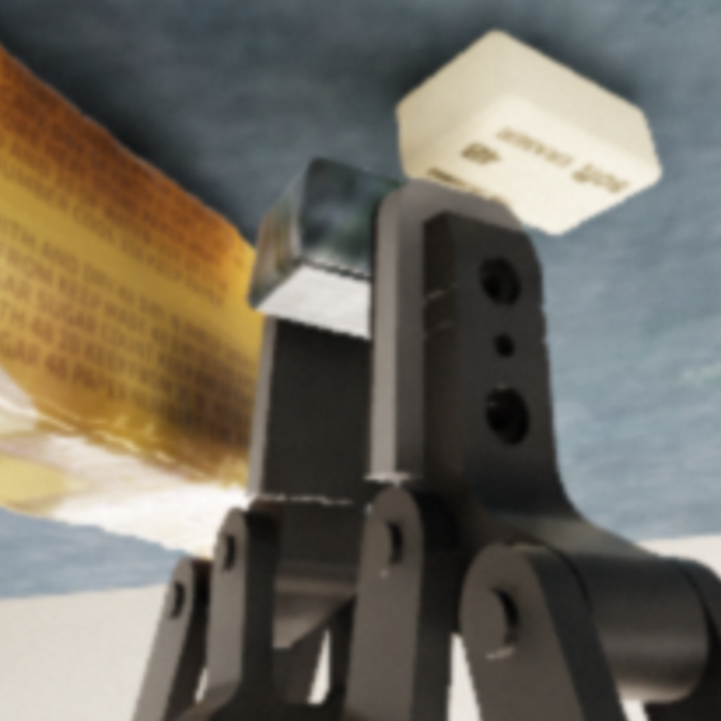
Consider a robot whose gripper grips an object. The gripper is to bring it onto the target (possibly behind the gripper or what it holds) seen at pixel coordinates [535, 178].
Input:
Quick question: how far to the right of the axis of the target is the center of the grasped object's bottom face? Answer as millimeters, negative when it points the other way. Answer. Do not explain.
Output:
-24.7
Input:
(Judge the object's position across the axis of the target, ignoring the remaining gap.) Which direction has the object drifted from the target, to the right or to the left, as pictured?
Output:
It has drifted to the left.
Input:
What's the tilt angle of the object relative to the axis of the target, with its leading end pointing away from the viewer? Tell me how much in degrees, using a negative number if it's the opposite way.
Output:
-3.2
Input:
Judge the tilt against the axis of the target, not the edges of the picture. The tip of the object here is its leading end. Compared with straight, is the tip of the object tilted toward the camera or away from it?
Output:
The tip is tilted 3.2° toward the camera.
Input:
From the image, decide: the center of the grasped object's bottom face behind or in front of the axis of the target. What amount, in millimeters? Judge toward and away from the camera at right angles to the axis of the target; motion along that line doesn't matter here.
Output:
In front, 8.1 mm
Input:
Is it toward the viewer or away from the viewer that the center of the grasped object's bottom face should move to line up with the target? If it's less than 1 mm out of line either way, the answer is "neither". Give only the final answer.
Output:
Away
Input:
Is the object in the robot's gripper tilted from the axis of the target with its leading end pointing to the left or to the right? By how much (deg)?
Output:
Right, 9.5 degrees
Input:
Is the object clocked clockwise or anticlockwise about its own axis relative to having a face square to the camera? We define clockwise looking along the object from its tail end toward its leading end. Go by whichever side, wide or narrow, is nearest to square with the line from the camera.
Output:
Clockwise
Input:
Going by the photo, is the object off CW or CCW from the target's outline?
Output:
It's off 14.9° CCW.
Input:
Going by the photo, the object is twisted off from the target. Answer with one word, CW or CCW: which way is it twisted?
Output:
CCW
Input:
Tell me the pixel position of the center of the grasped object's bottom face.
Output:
(389, 215)
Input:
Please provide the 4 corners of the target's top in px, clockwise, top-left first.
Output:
(399, 177), (508, 101), (666, 180), (556, 239)
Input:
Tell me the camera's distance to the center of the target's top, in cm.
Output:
14.7 cm
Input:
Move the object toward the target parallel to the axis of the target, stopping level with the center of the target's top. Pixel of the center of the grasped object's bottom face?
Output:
(386, 171)
